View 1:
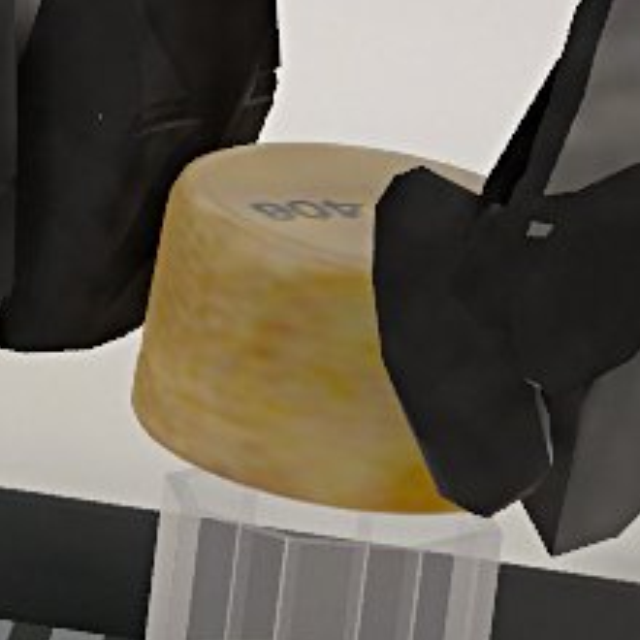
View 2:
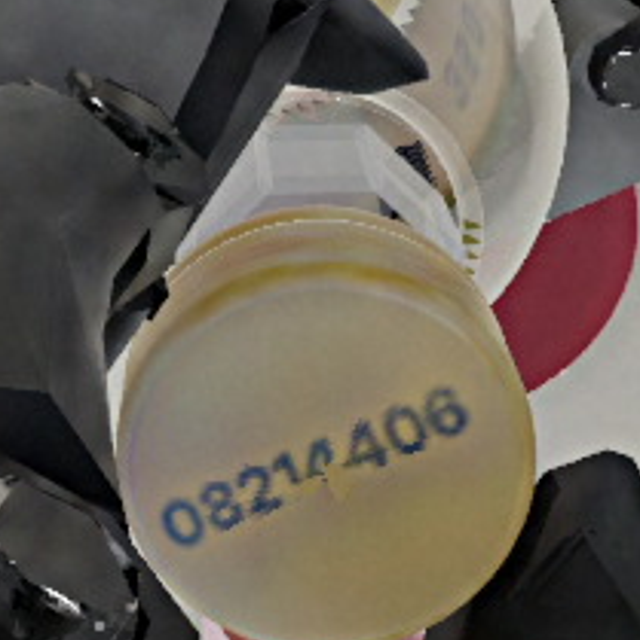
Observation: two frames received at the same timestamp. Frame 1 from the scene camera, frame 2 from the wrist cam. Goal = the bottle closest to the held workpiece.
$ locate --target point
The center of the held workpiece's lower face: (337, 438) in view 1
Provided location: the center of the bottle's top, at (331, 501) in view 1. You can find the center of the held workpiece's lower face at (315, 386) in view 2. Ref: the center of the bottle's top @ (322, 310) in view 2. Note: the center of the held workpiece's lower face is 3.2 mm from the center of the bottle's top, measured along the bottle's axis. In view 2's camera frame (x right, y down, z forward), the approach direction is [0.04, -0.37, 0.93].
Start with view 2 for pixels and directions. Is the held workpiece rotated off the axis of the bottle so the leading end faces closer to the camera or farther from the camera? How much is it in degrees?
farther, 6 degrees

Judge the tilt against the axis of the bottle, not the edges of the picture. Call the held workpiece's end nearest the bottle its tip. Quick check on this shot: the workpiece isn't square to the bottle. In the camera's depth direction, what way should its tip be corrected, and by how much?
Toward the camera, 6°
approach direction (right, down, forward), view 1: [-0.13, 0.96, 0.23]

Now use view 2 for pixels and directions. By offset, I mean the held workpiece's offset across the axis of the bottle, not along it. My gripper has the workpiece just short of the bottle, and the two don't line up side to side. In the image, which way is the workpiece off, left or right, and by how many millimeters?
Left, 2 mm

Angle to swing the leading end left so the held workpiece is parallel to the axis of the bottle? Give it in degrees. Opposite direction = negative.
+1

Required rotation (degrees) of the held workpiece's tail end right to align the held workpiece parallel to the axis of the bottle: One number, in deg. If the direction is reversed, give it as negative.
+1
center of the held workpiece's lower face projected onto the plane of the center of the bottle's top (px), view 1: (332, 482)
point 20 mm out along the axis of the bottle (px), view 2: (342, 425)
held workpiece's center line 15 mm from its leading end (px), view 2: (323, 461)
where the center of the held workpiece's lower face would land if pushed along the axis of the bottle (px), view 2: (312, 369)
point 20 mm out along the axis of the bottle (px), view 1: (368, 219)
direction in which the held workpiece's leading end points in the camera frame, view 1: [-0.17, 0.93, 0.32]
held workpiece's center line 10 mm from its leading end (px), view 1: (361, 302)
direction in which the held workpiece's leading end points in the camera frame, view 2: [0.07, -0.28, 0.96]

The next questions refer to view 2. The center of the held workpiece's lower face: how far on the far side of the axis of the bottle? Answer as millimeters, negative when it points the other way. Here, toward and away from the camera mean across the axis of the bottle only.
+5

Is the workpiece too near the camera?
No

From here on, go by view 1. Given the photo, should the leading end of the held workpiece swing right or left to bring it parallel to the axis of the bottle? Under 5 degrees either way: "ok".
ok

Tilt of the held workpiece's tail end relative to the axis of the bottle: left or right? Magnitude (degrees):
right, 2 degrees
